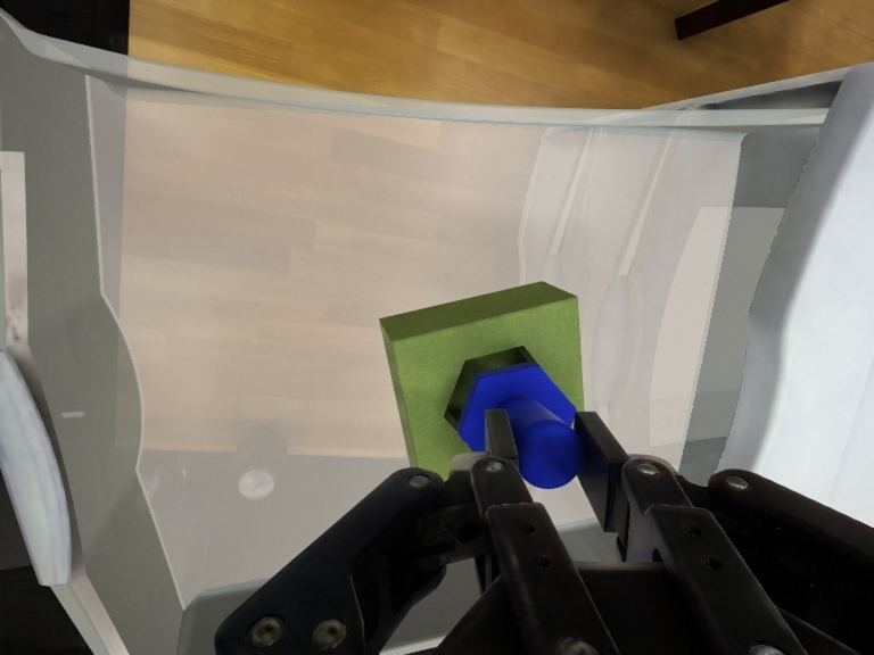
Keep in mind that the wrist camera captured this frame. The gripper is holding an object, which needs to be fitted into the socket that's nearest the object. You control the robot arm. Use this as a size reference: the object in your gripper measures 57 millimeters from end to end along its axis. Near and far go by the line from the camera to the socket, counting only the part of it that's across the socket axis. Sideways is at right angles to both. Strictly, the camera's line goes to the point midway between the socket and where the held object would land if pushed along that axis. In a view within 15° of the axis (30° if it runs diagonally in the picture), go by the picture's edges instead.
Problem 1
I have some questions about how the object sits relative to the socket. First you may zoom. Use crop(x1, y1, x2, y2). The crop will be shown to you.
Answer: crop(350, 280, 670, 600)
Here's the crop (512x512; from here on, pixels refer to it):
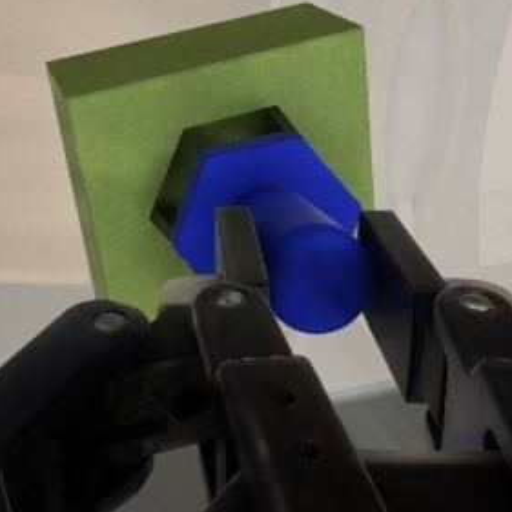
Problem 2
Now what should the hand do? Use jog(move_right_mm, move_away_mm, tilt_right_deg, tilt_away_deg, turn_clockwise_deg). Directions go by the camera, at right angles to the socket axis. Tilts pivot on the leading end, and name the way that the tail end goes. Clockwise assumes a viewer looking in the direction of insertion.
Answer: jog(0.5, -3.5, -1, 19, 0)
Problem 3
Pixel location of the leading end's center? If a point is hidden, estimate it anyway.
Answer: (258, 216)
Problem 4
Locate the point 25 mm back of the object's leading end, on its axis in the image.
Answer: (281, 240)
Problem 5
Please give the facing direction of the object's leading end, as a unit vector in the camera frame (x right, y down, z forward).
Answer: [-0.06, -0.05, 1.00]
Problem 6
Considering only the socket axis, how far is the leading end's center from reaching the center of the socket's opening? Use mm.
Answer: 9 mm
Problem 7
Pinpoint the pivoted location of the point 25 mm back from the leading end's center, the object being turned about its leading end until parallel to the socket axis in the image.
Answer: (300, 264)
